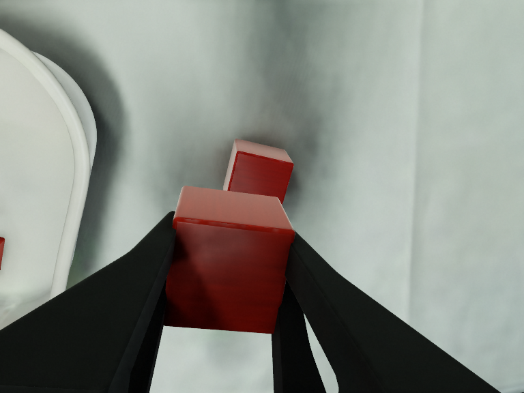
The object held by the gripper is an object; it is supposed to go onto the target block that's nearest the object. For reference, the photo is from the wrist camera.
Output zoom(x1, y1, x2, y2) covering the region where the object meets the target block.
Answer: zoom(40, 80, 310, 350)
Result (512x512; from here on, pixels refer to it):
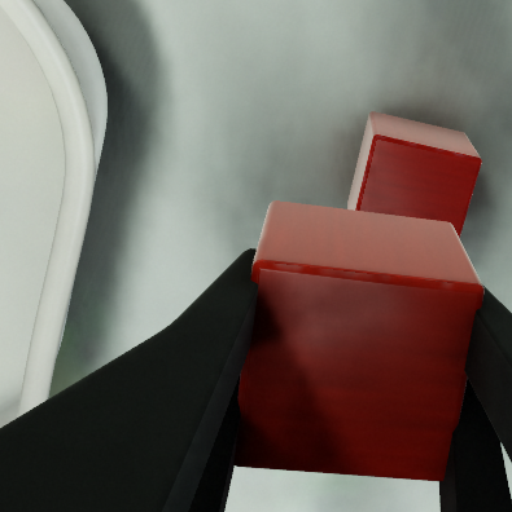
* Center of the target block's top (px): (415, 200)
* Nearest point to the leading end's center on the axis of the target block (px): (456, 339)
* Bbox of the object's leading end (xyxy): [250, 197, 453, 382]
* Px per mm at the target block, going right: 3.6
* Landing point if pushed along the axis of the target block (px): (346, 168)
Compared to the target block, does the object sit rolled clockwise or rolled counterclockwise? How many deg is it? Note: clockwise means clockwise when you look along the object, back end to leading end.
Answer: 5° counterclockwise
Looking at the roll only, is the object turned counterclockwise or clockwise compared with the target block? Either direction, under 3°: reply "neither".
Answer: Counterclockwise
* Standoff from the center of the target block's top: 79.9 mm
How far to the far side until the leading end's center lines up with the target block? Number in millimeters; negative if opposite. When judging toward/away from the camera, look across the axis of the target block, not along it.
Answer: 12.7
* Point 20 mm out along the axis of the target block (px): (422, 225)
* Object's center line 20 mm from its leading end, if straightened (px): (353, 351)
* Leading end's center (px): (350, 294)
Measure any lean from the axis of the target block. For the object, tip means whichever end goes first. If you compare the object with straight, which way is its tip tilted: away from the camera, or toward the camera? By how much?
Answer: Away from the camera, 3 degrees
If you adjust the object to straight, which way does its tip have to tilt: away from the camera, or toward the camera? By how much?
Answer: Toward the camera, 3 degrees
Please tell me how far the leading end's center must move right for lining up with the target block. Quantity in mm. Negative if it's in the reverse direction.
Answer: 17.1
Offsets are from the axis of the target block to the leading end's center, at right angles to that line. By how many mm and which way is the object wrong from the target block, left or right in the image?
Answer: 17.1 mm left
